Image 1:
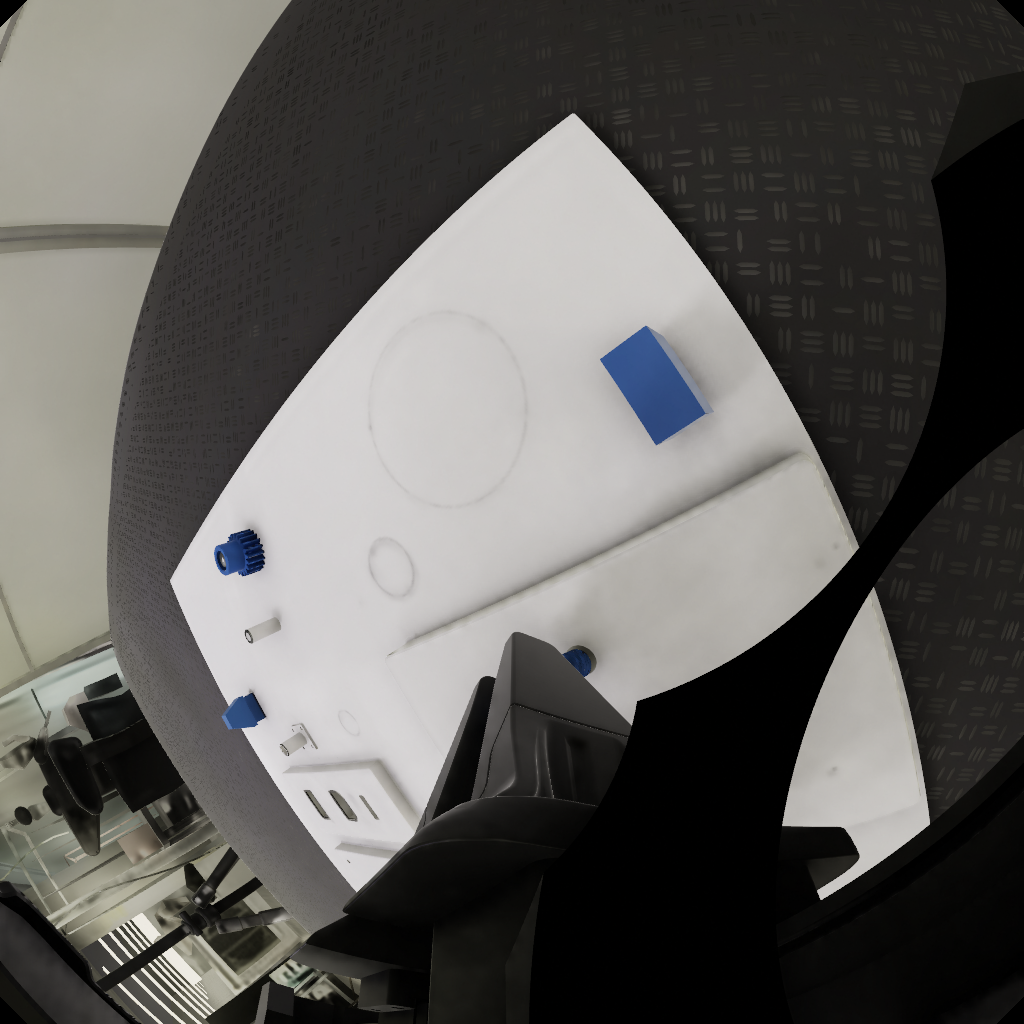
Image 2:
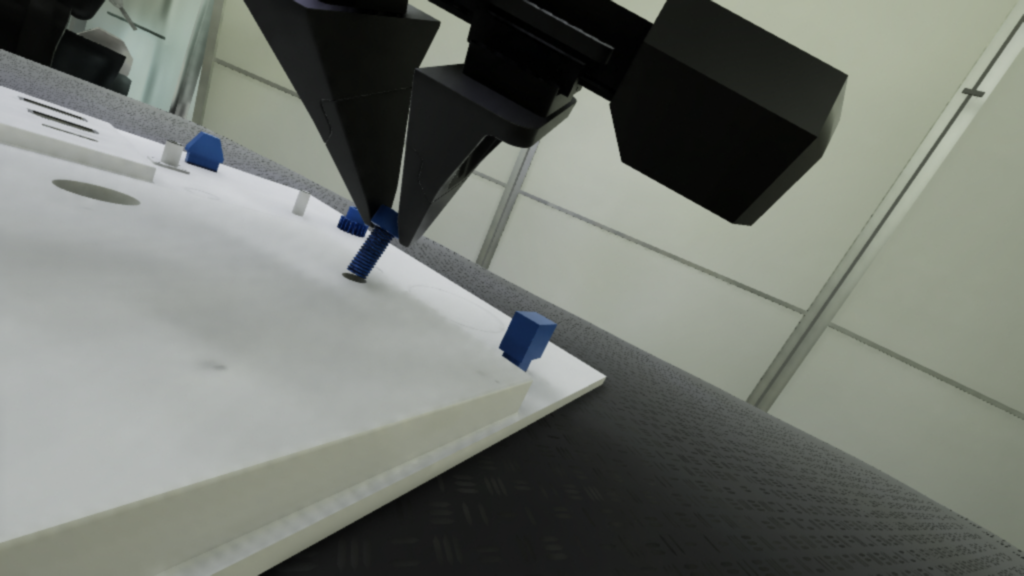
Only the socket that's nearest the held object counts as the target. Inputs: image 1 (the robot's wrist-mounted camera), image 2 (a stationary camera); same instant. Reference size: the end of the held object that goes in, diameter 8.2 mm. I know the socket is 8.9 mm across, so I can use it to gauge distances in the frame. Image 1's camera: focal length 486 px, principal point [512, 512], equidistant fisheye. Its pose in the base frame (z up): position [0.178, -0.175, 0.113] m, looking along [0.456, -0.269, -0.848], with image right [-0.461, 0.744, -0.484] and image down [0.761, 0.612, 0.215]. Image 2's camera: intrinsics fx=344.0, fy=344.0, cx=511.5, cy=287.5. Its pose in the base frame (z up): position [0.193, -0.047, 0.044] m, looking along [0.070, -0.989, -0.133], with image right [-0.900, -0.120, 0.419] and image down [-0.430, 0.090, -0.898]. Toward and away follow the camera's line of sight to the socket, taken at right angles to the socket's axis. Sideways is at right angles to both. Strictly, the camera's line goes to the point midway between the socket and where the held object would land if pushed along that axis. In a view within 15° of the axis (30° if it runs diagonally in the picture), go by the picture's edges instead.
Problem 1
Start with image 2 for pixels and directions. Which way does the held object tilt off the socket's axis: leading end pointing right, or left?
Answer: Left

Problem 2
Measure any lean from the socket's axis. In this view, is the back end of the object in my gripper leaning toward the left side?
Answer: No

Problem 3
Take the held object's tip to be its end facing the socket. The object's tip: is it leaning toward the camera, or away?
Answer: toward
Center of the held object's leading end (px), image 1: [578, 663]
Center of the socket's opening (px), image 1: [580, 660]
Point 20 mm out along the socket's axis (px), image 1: [549, 698]
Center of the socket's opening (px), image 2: [354, 277]
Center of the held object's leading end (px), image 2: [356, 273]
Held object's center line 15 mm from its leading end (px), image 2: [378, 241]
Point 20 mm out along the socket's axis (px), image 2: [373, 229]
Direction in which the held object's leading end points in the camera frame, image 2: [-0.52, 0.85, -0.11]
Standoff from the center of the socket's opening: 1.7 mm
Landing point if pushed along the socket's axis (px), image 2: [354, 277]
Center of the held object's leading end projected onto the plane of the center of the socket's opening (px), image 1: [580, 660]
